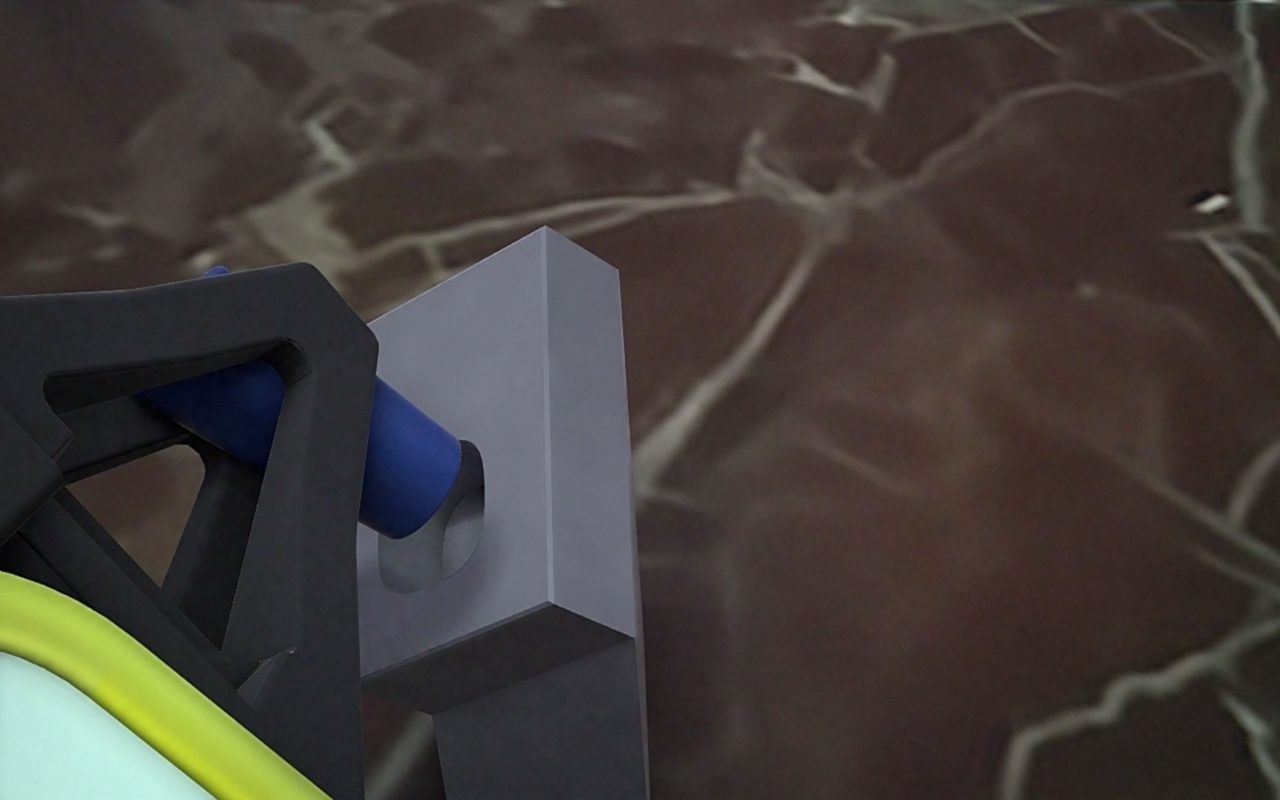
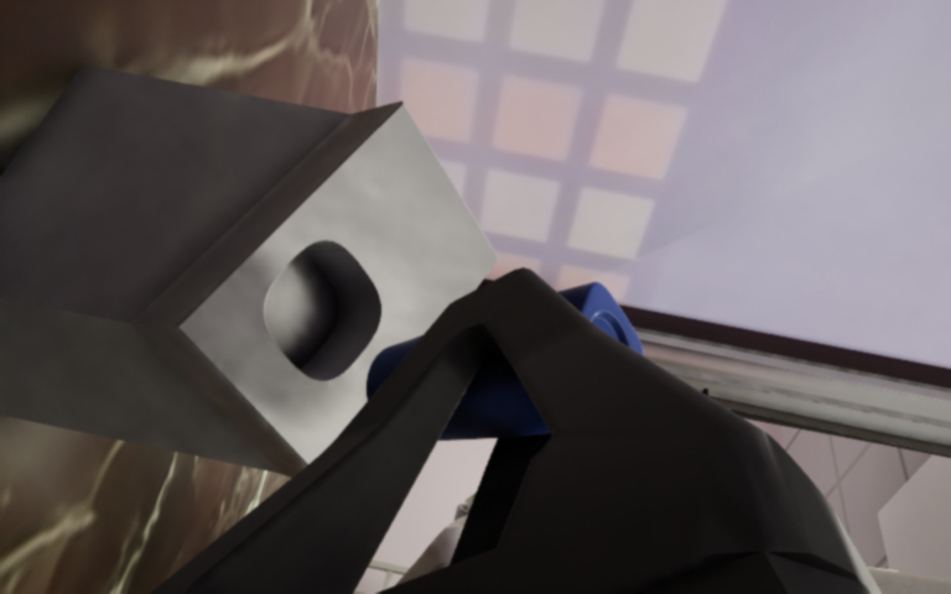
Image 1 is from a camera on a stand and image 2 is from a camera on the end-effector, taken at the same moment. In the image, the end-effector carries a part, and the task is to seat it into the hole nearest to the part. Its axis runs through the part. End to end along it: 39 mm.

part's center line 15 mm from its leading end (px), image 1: (332, 430)
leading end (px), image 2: (401, 393)
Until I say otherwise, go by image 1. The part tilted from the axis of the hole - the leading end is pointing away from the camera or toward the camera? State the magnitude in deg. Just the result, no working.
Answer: toward, 12°
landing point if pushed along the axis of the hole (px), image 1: (497, 521)
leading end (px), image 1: (422, 487)
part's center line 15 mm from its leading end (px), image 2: (471, 379)
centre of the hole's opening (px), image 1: (430, 516)
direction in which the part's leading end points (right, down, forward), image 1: [0.71, 0.51, 0.48]
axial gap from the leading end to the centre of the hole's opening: 14 mm
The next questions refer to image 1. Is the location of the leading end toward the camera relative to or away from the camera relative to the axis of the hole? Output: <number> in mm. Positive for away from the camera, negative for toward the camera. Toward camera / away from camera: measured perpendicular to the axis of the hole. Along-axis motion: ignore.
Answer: -14
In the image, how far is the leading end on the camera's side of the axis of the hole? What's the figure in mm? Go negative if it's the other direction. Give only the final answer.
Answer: 14
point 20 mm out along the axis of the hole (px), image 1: (322, 469)
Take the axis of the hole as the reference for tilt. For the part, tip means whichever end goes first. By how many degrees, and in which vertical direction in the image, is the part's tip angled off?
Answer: 7° down
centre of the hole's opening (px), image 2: (326, 310)
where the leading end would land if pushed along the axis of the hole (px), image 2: (350, 386)
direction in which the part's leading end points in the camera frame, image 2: [-0.76, 0.22, 0.61]
